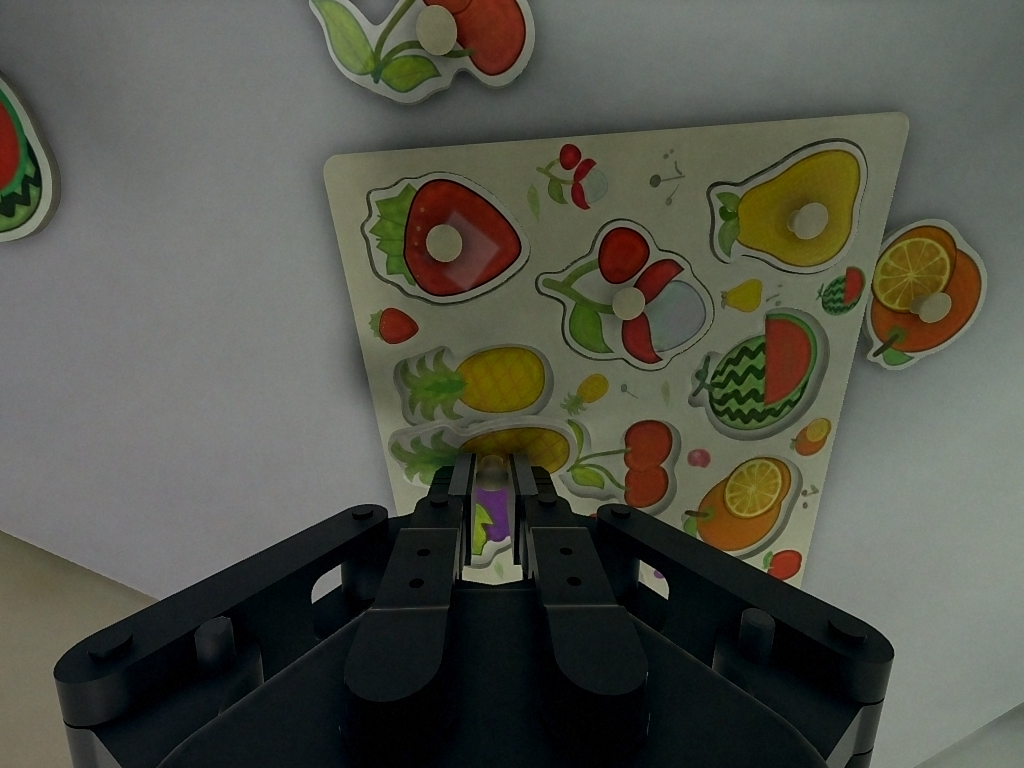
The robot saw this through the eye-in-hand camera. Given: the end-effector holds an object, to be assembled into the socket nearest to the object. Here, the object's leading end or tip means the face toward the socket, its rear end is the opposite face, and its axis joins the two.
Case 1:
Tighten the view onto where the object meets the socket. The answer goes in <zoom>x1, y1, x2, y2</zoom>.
<zoom>350, 270, 690, 610</zoom>
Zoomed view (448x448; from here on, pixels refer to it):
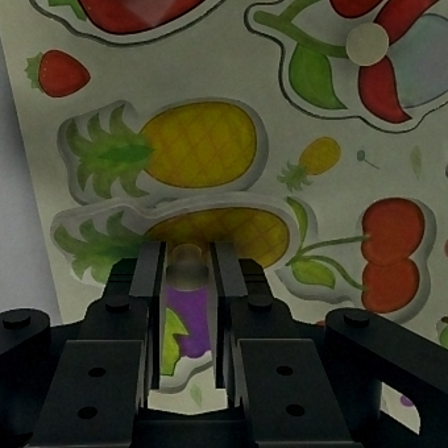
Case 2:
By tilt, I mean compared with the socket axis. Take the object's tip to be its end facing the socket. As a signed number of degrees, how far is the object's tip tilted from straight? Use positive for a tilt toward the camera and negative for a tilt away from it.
+23°
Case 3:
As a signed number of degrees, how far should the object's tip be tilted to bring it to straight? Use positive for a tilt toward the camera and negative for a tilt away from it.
-23°
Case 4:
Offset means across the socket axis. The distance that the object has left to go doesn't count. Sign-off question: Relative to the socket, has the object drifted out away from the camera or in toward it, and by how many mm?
Out away from the camera, 9.8 mm
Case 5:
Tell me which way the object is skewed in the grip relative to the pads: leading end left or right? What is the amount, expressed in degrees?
0°
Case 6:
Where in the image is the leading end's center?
x=178, y=236
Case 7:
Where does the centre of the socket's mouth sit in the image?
x=165, y=156
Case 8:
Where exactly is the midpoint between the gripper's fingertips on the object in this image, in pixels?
x=187, y=285
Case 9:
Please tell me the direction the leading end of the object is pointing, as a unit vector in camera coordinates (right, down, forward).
[-0.03, -0.70, 0.71]
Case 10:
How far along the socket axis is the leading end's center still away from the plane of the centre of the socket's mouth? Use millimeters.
35.9 mm
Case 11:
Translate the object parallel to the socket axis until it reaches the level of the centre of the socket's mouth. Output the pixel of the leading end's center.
x=177, y=183
